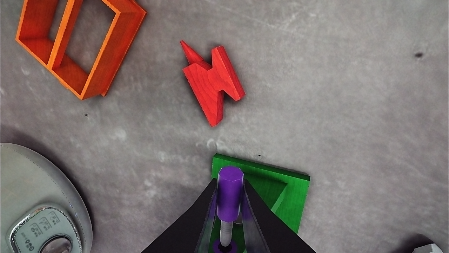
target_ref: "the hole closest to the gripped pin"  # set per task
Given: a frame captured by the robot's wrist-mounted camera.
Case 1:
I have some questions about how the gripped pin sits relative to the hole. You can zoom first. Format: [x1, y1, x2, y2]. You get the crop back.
[170, 153, 270, 253]
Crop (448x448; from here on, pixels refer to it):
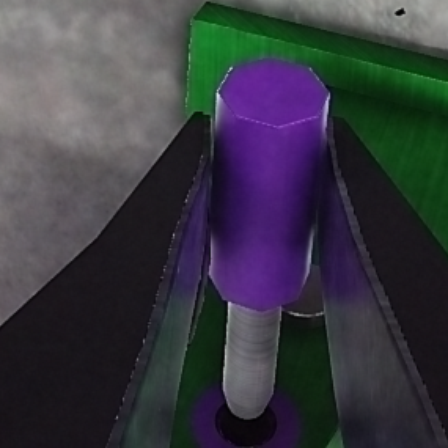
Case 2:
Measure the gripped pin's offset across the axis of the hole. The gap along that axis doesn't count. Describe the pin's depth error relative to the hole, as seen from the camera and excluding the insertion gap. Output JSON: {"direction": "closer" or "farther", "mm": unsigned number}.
{"direction": "closer", "mm": 2.8}
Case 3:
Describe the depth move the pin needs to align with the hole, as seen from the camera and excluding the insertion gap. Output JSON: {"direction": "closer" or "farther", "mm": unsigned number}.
{"direction": "farther", "mm": 2.8}
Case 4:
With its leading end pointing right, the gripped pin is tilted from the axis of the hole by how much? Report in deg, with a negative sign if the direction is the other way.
0
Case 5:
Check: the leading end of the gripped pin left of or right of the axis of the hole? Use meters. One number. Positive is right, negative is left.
-0.0001
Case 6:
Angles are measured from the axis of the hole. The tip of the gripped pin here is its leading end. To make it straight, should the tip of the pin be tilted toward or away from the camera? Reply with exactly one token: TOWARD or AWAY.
TOWARD
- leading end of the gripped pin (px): (246, 404)
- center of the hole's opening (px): (245, 422)
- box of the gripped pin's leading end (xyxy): [226, 386, 267, 422]
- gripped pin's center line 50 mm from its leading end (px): (267, 164)
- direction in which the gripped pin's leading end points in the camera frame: [-0.06, 0.87, 0.48]
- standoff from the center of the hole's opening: 0.0069 m
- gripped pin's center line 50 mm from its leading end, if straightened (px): (266, 140)
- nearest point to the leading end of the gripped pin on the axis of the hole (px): (248, 390)
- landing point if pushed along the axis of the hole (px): (244, 436)
